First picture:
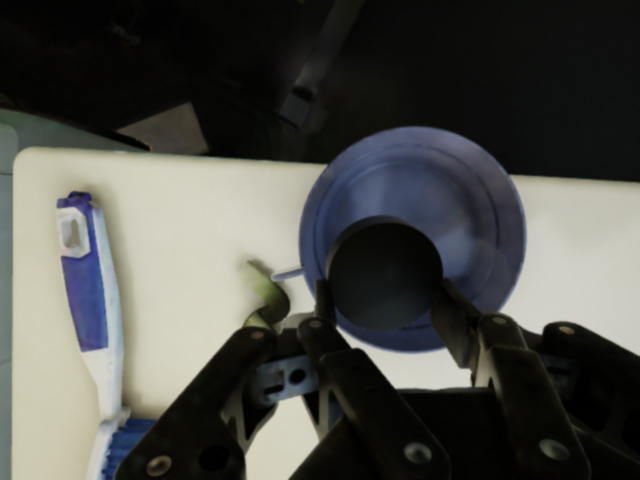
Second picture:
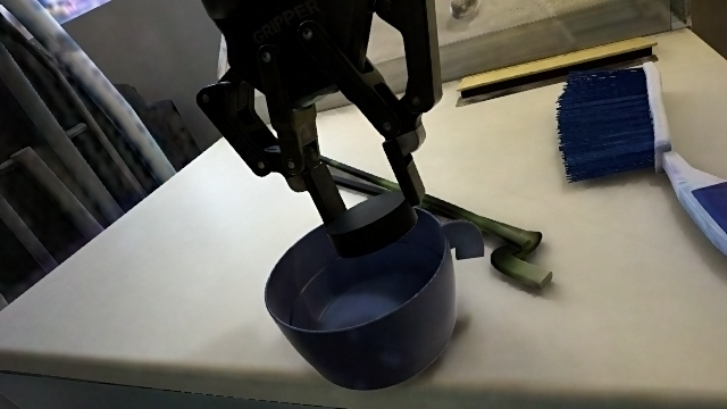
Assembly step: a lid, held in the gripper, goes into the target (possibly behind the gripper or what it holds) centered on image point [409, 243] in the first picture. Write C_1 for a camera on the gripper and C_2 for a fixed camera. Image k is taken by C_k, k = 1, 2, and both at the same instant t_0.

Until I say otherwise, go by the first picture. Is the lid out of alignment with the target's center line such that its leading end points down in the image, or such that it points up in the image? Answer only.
Up

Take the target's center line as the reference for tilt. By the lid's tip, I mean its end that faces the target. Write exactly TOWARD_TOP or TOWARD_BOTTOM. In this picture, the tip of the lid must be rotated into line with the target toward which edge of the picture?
TOWARD_BOTTOM

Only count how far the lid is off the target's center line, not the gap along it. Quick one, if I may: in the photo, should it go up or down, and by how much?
Up, 10.4 mm

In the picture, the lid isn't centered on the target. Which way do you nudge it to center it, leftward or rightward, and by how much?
Rightward, 14.1 mm
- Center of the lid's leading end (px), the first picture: (379, 267)
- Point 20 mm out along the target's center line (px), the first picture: (414, 248)
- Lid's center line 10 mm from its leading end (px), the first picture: (383, 275)
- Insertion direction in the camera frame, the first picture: [0.12, -0.09, 0.99]
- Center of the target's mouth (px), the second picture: (353, 259)
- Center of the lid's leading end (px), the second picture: (376, 234)
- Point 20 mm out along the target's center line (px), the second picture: (341, 230)
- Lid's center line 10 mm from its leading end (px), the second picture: (369, 218)
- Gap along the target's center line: 7.2 mm
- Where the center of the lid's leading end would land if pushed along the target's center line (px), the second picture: (380, 244)
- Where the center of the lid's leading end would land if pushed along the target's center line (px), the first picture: (378, 264)

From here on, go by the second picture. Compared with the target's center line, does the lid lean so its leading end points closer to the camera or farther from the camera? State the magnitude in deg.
Closer, 14 degrees

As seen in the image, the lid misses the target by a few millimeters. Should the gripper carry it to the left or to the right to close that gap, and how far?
To the left, 17.2 mm

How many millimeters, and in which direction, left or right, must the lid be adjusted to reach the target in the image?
17.2 mm, left
